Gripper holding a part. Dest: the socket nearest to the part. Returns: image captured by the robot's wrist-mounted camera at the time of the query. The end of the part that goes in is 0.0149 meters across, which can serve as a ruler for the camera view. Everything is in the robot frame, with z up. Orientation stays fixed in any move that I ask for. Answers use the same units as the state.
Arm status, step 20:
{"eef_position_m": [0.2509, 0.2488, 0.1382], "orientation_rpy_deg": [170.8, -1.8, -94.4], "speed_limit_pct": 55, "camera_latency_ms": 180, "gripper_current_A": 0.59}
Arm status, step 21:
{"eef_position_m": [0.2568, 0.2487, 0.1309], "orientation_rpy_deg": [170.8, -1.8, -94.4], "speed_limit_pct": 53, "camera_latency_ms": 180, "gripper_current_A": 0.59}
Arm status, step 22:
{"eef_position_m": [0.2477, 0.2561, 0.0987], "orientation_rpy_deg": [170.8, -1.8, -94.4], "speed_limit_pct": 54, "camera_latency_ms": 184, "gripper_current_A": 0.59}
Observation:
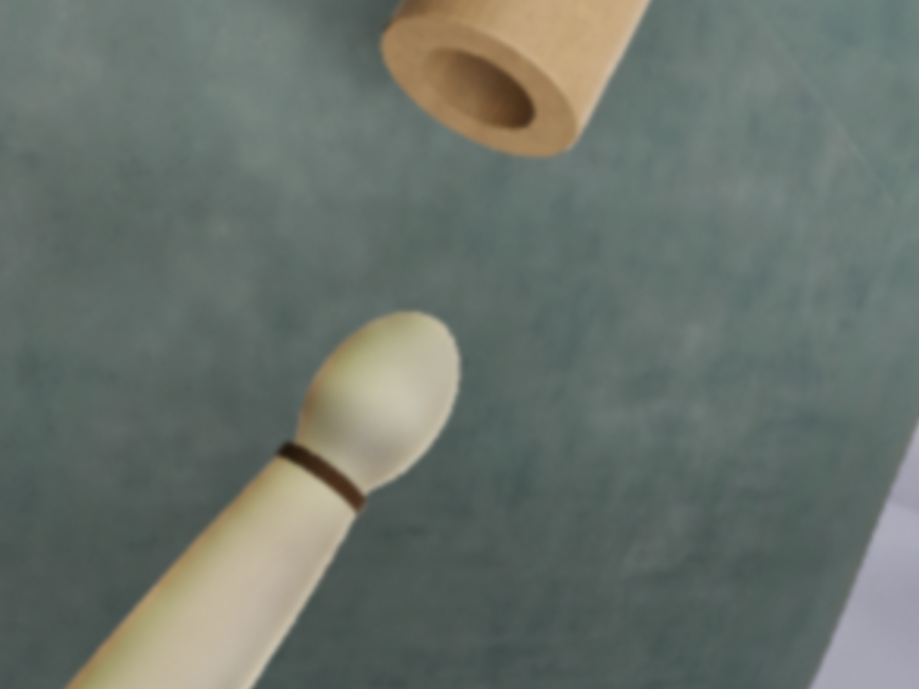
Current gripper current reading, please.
0.59 A

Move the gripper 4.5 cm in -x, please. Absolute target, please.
[0.2027, 0.2561, 0.0987]
